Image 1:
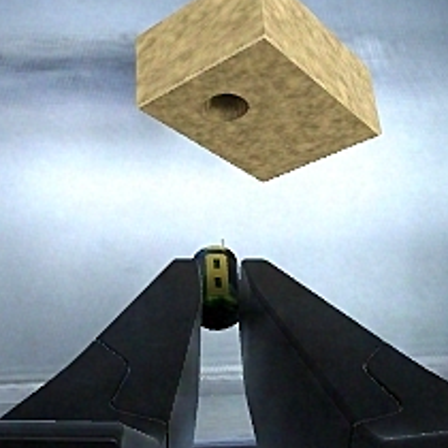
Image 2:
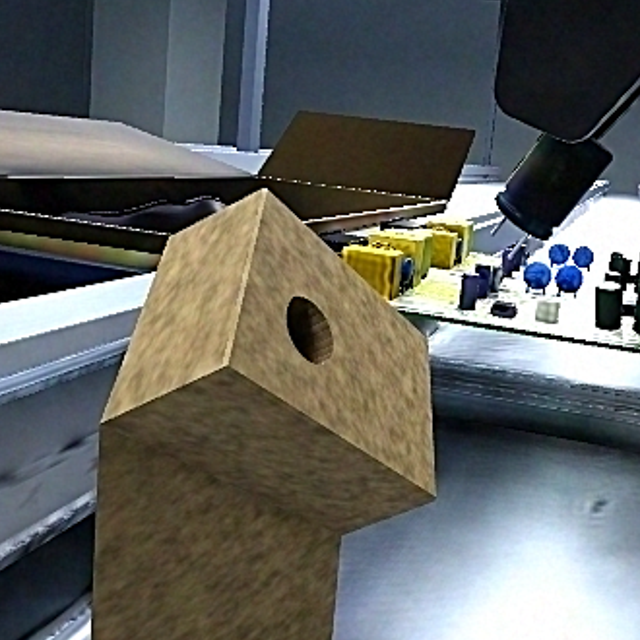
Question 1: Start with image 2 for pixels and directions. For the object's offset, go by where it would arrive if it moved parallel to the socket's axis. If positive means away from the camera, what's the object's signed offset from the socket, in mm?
-4.0 mm
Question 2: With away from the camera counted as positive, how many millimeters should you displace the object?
4.0 mm
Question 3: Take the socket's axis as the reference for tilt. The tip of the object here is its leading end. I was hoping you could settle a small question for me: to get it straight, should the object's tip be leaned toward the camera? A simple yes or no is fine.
Yes
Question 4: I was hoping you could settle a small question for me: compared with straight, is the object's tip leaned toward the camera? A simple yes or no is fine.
No
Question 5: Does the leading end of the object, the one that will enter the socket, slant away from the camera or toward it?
away
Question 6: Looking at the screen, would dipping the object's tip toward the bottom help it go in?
No
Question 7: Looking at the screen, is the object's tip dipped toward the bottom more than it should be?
Yes
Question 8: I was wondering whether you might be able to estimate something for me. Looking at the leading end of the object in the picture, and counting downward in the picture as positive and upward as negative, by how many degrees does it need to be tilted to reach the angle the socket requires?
-26.1°
